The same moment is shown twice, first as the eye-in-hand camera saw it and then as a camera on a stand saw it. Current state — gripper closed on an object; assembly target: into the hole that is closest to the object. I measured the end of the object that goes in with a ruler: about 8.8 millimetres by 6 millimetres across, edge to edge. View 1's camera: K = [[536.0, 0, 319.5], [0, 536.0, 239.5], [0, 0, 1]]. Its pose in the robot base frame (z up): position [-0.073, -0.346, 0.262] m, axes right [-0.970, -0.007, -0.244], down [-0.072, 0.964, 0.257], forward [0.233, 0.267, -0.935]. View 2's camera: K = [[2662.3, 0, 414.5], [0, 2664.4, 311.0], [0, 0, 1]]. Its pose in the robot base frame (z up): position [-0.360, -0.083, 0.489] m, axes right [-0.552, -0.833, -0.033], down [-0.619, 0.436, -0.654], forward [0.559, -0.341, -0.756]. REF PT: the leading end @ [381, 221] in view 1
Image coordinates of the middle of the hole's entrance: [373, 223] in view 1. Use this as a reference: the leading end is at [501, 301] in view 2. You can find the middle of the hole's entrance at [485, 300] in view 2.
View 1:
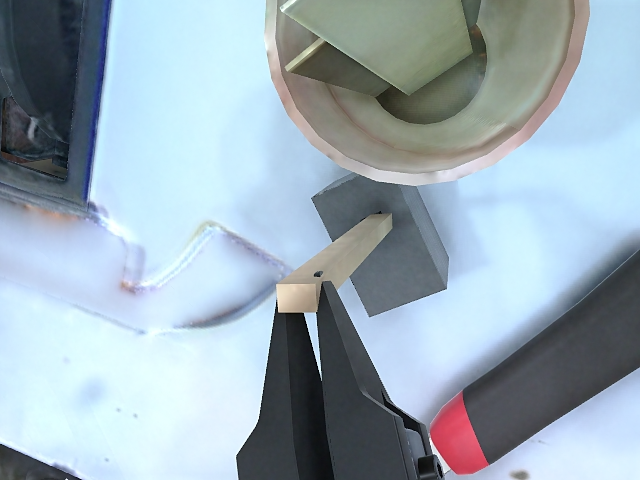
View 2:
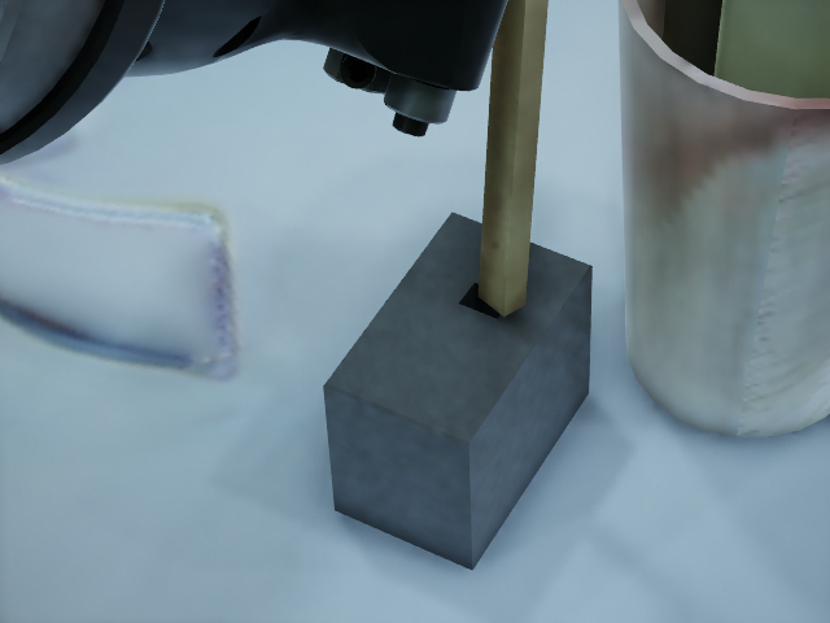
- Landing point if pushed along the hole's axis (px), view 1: [382, 219]
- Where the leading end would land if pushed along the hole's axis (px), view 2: [501, 307]
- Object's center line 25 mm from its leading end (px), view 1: [370, 231]
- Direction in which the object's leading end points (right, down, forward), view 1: [0.27, -0.17, 0.95]
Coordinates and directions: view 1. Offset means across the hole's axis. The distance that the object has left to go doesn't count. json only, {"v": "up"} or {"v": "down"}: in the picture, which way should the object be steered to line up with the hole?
{"v": "down"}
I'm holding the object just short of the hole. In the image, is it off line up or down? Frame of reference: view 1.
up
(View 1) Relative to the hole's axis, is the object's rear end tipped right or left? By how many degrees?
1 deg left
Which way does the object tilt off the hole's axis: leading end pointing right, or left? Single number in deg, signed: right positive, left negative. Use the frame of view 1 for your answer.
1
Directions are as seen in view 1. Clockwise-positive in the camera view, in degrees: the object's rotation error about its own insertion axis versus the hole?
20°
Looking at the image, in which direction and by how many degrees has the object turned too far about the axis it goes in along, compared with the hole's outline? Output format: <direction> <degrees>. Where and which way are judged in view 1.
clockwise 20
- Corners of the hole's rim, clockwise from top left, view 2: [473, 282], [513, 297], [498, 319], [458, 303]
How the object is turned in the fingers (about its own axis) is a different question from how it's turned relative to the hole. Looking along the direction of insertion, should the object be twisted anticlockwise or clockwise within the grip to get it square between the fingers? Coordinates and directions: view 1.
anticlockwise
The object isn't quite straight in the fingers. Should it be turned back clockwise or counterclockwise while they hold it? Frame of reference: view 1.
It should be turned back counterclockwise, 18 degrees.
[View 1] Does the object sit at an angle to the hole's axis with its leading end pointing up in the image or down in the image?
Down
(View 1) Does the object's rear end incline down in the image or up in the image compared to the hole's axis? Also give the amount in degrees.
5 deg up
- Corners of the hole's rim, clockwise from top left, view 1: [359, 220], [380, 210], [388, 226], [366, 235]
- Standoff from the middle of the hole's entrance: 2.1 mm
